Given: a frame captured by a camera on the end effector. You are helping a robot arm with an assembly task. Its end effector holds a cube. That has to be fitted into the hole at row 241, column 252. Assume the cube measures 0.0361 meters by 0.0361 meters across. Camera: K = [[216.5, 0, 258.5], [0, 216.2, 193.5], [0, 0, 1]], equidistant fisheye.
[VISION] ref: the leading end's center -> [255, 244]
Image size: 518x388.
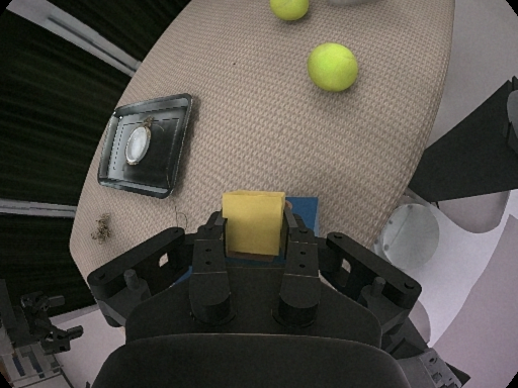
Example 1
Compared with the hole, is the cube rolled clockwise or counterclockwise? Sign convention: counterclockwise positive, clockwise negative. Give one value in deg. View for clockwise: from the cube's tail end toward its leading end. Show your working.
Across its leading end, its midline runs from [230, 242] to [281, 246]
Matched to the hole, that would run from [231, 241] to [280, 248]
So it's rolled about 9° counterclockwise
=> +9

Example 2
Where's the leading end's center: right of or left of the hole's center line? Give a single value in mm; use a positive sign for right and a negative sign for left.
+1.4

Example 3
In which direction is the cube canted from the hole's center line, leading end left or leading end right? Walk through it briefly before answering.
Leading end at [255, 244]
30 mm back along its center line: [256, 201]
If it were straight, that would be at [248, 206]
The difference has a component of 9.1 px right
At about 1.54 px/mm, that's 9.1 / 1.54 = 5.9 mm
Its tail end leans asin(5.9 / 30) = 11° that way, so its leading end points left
=> left

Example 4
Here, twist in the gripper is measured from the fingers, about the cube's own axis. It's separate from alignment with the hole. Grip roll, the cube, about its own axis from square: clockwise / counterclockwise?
clockwise

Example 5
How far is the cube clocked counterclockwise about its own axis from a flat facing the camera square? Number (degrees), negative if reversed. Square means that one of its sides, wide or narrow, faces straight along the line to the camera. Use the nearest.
-10

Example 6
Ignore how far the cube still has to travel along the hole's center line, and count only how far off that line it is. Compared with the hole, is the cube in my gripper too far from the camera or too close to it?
It's too close to the camera.

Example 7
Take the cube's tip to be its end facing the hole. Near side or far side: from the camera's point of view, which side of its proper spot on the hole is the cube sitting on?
Near side

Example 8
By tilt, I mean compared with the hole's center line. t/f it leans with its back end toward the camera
false

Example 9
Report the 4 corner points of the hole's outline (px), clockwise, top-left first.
[239, 227], [279, 230], [268, 258], [222, 252]

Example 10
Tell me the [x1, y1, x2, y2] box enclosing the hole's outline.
[222, 227, 279, 258]

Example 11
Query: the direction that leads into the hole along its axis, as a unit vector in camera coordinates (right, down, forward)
[0.13, 0.91, 0.39]

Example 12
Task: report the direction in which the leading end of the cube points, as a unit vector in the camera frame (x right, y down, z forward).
[-0.04, 1.00, 0.08]

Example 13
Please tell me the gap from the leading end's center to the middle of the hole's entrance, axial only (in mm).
12.0 mm

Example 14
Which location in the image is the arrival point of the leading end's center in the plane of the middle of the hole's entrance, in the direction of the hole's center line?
[257, 257]
